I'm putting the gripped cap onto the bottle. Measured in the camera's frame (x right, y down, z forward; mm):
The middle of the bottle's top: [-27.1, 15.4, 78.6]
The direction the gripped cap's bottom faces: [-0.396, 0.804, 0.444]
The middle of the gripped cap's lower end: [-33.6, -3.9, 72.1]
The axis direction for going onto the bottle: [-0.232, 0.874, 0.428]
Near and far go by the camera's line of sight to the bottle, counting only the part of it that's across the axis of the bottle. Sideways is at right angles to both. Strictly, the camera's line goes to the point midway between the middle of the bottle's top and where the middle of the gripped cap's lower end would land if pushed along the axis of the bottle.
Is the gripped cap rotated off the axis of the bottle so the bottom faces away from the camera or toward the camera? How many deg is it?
Away, 6 deg
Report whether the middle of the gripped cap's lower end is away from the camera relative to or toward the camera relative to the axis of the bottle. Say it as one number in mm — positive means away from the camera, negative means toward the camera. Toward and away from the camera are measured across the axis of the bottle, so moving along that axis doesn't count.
+6
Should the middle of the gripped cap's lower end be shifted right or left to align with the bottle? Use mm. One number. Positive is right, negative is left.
+10
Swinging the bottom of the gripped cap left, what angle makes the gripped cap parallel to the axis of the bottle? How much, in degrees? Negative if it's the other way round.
-9
